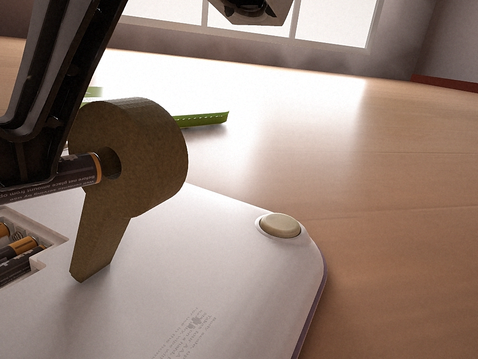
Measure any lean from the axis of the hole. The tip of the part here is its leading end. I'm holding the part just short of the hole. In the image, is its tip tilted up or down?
Down

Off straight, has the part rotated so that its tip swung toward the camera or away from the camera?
Toward the camera

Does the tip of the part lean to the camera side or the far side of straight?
It leans to the camera side, by 13°.
